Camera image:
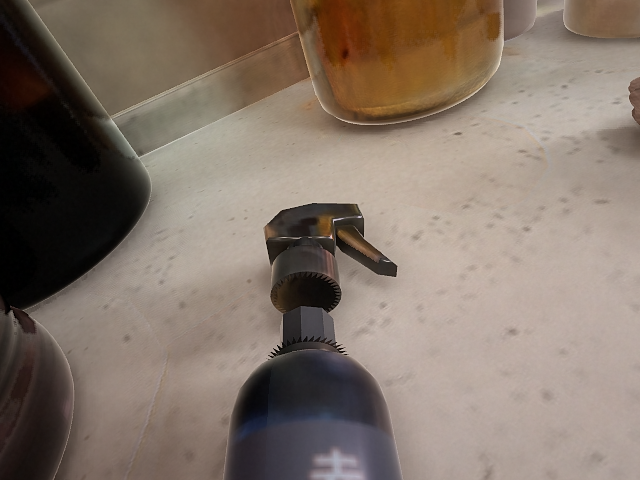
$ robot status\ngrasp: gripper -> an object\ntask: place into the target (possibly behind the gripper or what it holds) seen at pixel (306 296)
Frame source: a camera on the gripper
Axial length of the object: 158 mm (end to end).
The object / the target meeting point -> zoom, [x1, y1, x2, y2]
[120, 120, 480, 480]
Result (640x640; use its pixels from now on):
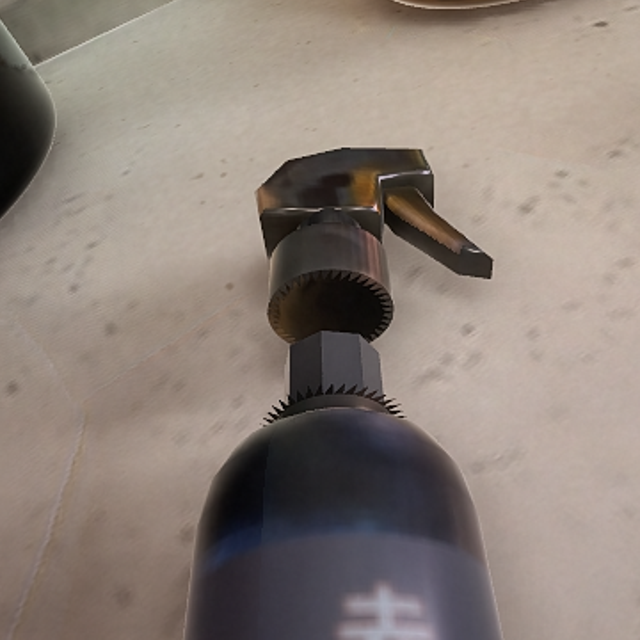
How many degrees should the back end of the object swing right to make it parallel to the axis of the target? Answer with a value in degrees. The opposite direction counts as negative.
-1
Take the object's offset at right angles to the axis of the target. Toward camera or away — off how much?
1.6 mm toward the camera.
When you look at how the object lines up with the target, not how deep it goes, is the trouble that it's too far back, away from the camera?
No
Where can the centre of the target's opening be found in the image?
[330, 314]
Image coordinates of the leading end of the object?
[331, 360]
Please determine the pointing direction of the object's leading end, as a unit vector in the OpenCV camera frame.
[-0.06, -0.65, 0.75]
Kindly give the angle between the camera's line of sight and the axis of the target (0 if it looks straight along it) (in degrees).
49°
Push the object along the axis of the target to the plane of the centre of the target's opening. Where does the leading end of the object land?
[330, 309]
